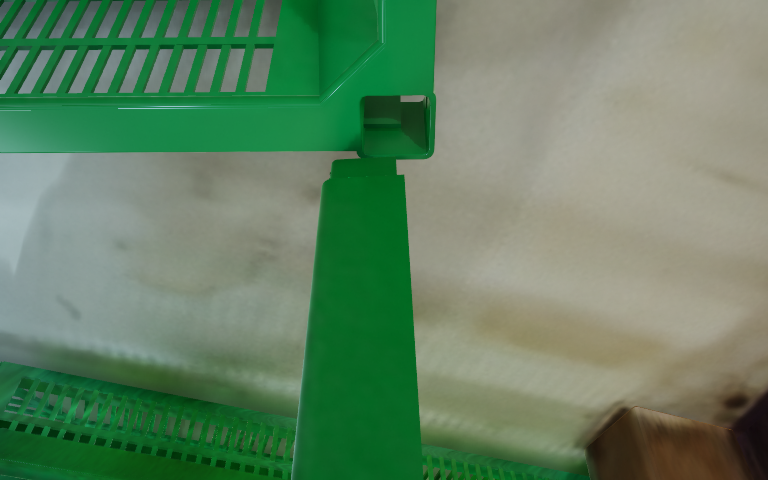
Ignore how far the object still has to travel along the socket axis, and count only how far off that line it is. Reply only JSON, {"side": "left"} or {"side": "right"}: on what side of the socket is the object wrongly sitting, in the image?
{"side": "left"}
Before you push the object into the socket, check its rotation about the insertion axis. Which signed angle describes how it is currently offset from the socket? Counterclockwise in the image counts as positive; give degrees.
+3°
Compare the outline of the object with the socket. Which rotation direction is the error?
Counterclockwise
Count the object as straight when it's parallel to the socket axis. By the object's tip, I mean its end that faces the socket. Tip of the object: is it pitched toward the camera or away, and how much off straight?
Away, 3°
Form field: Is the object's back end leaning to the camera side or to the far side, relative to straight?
The back end leans 3° to the camera side.
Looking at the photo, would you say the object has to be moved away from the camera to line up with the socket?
No
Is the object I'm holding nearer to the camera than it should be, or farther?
It's farther than it should be.
